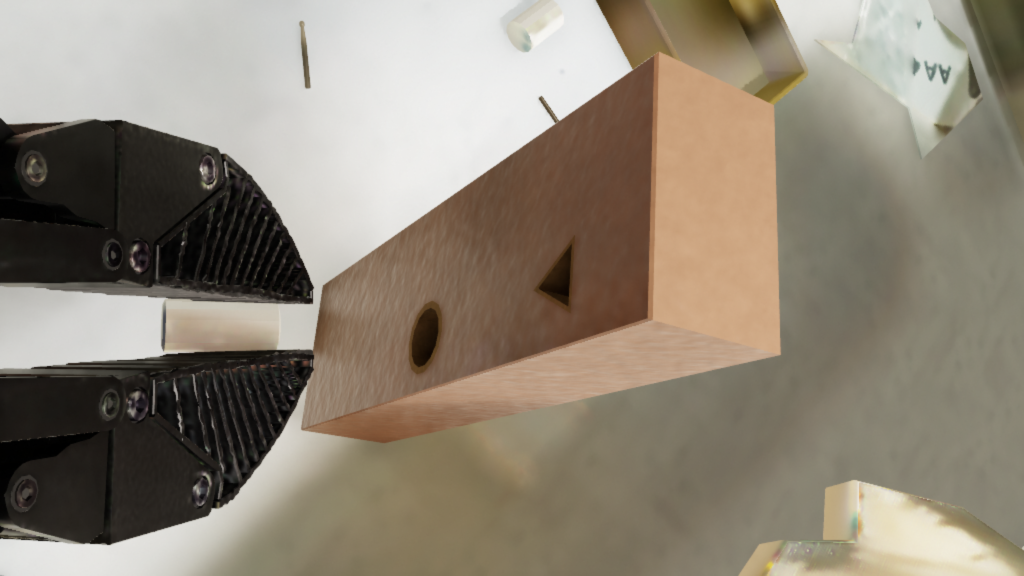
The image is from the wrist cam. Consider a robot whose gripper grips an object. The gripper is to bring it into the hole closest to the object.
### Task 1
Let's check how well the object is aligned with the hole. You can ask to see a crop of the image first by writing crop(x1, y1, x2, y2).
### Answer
crop(40, 126, 490, 576)
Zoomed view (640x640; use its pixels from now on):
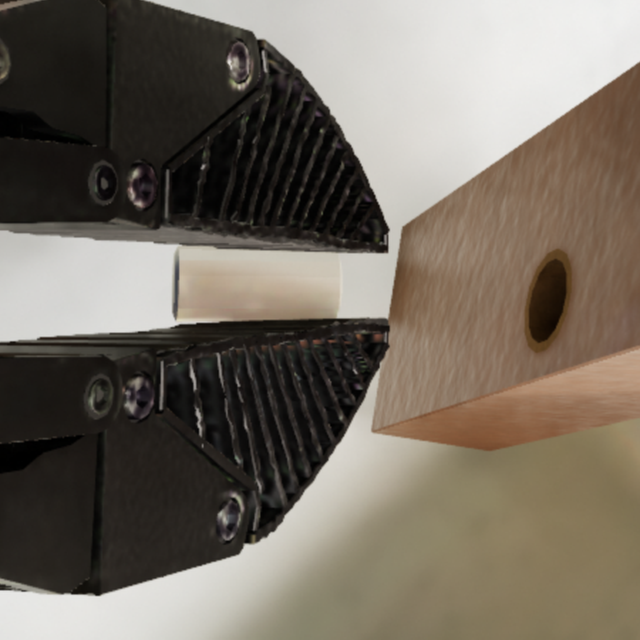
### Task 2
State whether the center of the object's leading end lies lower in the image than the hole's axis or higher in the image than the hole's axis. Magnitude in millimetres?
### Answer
4.9 mm lower
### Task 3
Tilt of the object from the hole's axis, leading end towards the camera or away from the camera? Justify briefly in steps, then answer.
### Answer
If it were straight, the object would be seen about 76° from end-on
It's seen about 80° from end-on
Its back end leans 80 - 76 = 4° away from the camera, so its leading end points towards the camera
So: Towards
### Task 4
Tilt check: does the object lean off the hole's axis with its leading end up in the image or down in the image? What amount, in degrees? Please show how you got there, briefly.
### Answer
Leading end at (337,285)
20 mm back along its center line: (208,284)
If it were straight, that would be at (213,258)
The difference has a component of 26.0 px down in the image
At about 6.36 px/mm, that's 26.0 / 6.36 = 4.1 mm
Its back end leans asin(4.1 / 20) = 12° that way, so its leading end points up in the image
So: 12 degrees up
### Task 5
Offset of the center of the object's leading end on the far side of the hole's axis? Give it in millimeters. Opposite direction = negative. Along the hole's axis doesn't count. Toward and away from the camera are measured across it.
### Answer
11.8
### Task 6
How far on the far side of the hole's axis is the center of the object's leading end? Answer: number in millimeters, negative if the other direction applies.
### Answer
11.8
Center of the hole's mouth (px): (547,300)
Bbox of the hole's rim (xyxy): [528, 258, 566, 342]
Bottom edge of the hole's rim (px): (537,342)
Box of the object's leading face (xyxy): [331, 249, 343, 321]
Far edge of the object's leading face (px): (331,282)
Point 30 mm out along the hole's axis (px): (377,262)
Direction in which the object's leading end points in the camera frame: [0.91, 0.03, 0.42]
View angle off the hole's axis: 66 degrees
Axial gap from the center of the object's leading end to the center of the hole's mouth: 32.3 mm
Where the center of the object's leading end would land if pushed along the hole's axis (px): (514,322)
